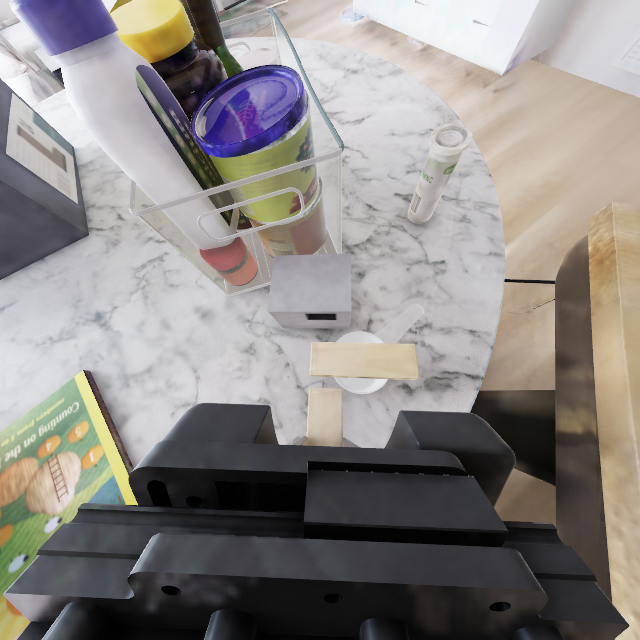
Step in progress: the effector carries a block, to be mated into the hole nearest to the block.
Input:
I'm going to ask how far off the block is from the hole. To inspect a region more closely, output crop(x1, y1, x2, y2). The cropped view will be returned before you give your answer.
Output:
crop(230, 250, 450, 470)
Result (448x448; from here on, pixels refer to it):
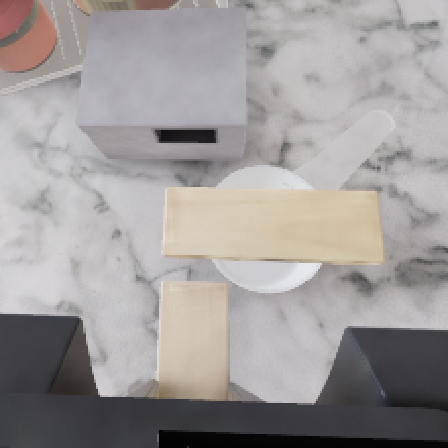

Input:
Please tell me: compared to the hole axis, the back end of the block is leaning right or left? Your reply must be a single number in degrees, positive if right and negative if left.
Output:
0

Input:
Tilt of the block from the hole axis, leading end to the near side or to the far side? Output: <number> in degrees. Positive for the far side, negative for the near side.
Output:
+1

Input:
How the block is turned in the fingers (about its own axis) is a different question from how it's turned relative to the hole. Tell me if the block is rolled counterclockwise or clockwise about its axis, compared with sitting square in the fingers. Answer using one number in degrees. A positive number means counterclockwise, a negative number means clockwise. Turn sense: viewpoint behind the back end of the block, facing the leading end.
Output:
+1

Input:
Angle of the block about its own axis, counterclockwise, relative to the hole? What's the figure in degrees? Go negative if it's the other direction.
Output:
-5

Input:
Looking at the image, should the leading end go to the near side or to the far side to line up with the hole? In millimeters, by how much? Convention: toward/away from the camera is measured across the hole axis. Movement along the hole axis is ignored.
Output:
Unclear from this view: probably between 6.0 mm to the far side and 18.0 mm to the far side. I'd look again from closer, or from another side.

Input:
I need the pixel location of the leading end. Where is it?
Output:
(194, 282)

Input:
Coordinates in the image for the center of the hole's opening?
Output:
(185, 136)

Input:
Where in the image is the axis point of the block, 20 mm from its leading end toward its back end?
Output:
(193, 341)

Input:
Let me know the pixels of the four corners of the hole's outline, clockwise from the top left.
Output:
(153, 129), (214, 129), (216, 142), (159, 142)

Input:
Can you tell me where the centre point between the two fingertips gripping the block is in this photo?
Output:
(189, 391)

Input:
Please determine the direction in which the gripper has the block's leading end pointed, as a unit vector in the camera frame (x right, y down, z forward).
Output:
[0.03, -0.93, 0.35]

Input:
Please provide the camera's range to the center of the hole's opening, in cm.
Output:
19.2 cm

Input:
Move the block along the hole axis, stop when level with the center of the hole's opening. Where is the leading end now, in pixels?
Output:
(199, 125)
